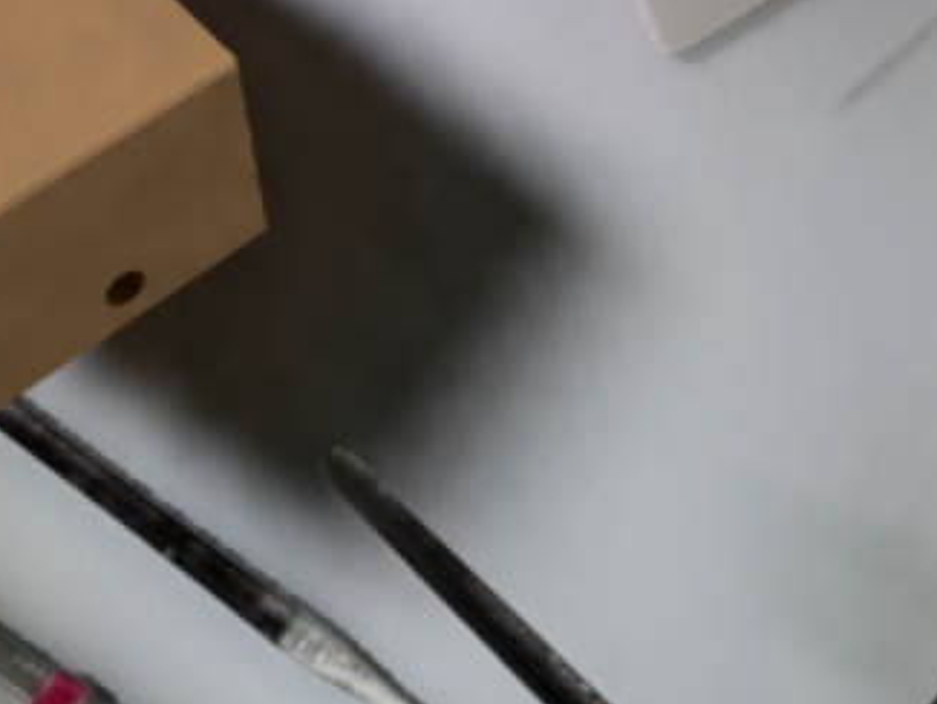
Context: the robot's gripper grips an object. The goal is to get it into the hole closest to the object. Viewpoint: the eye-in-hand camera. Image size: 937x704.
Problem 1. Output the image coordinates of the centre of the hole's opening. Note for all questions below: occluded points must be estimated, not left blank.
(125, 288)

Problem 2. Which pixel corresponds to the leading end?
(328, 456)

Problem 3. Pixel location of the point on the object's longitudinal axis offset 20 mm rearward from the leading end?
(454, 582)

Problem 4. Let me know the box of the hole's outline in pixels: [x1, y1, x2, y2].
[105, 270, 145, 306]

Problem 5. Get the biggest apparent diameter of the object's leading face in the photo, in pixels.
36

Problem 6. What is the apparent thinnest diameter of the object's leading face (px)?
20

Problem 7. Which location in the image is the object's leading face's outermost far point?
(335, 464)

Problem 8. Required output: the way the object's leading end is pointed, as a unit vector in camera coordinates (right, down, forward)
[-0.68, -0.62, 0.39]

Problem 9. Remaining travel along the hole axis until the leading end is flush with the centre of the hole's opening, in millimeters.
35 mm

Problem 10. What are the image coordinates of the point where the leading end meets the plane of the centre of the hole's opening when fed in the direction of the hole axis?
(113, 234)

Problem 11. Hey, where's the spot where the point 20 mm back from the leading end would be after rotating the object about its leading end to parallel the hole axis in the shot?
(462, 594)

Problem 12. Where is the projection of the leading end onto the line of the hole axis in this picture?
(330, 501)

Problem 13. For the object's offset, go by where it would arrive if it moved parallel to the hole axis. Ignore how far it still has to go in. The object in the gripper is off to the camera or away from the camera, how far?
To the camera, 9 mm.

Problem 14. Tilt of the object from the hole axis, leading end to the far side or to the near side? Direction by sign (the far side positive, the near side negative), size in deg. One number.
11

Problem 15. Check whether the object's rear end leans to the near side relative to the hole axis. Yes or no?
Yes
